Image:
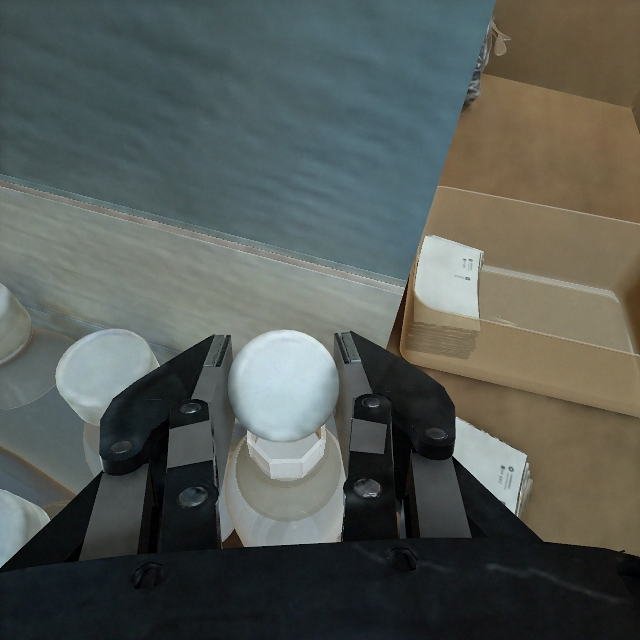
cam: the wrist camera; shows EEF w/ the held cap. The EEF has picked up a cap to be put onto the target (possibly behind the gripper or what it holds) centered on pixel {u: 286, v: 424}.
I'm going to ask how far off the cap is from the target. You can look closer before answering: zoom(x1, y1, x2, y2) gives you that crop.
zoom(180, 300, 360, 480)
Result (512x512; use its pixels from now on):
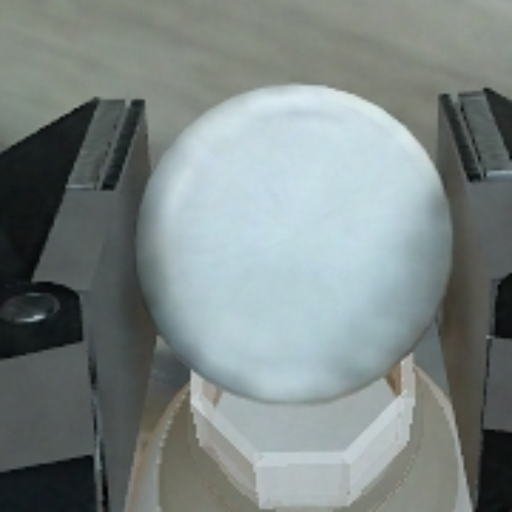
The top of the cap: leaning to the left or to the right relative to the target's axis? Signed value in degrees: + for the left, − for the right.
0
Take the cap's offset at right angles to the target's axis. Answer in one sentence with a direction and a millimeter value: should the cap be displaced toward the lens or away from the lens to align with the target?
It should be displaced 7.2 mm toward the lens.
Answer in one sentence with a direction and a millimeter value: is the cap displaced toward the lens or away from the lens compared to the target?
It is displaced 7.2 mm away from the lens.
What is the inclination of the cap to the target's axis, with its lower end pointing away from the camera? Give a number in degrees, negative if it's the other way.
+22
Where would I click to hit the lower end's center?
[296, 256]
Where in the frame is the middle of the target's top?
[302, 354]
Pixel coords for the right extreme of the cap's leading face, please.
[440, 249]
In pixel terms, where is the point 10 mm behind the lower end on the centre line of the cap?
[295, 245]
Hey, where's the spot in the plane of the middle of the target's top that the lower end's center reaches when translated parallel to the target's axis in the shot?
[297, 296]
